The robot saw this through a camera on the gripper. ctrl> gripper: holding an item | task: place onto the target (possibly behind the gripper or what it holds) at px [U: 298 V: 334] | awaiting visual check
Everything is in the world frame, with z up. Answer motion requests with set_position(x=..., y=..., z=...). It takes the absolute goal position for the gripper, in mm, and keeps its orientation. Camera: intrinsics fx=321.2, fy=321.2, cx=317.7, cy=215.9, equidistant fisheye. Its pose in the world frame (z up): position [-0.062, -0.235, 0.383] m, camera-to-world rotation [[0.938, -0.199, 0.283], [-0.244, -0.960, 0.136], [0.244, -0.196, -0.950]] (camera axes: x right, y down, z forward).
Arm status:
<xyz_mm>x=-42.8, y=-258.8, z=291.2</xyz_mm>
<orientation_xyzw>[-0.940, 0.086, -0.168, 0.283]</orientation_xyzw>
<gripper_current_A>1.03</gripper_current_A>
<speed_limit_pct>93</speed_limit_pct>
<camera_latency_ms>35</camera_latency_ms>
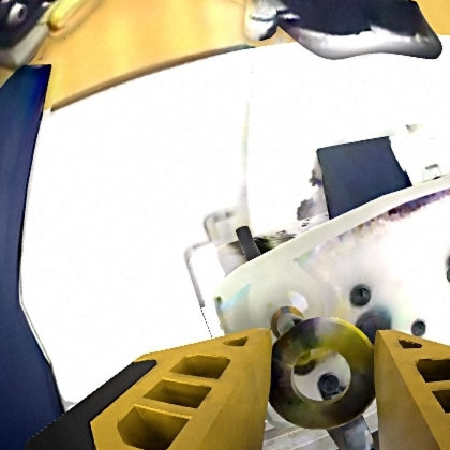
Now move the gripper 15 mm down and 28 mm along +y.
set_position(x=-42.8, y=-230.8, z=276.2)
